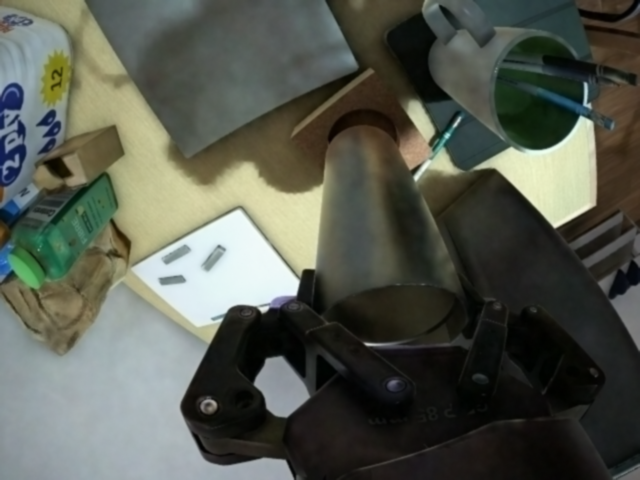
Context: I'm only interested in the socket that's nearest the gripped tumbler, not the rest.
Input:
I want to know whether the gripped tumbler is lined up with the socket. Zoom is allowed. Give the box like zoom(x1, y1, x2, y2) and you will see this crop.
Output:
zoom(190, 20, 510, 340)
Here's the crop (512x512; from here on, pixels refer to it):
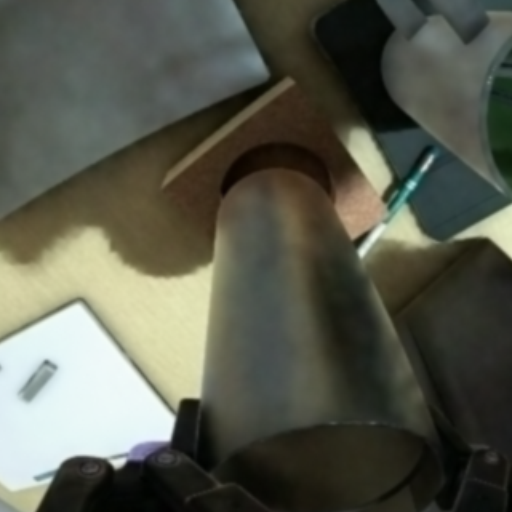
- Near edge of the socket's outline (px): [266, 143]

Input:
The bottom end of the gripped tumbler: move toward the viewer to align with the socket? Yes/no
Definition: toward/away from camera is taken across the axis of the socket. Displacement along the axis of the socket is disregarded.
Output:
Yes
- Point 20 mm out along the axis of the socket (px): [281, 209]
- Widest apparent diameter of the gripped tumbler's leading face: 116 px
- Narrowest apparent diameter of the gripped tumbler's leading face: 103 px
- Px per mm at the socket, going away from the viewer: 1.4
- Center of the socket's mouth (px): [278, 197]
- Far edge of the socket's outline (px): [289, 247]

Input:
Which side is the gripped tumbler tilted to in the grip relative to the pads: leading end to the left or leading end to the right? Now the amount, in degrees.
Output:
1° left
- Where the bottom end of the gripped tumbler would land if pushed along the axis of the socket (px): [273, 209]

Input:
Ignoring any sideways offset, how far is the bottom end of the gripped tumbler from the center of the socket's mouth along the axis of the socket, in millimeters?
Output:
Unclear at this size: probably 3 to 35 mm. A closer look would settle it.

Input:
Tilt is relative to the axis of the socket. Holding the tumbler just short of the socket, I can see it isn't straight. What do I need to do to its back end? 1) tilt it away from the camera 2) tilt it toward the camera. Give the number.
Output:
2

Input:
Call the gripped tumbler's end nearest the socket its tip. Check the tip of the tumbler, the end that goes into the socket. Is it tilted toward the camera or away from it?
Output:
Toward the camera
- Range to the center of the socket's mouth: 30.7 cm
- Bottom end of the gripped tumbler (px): [276, 222]
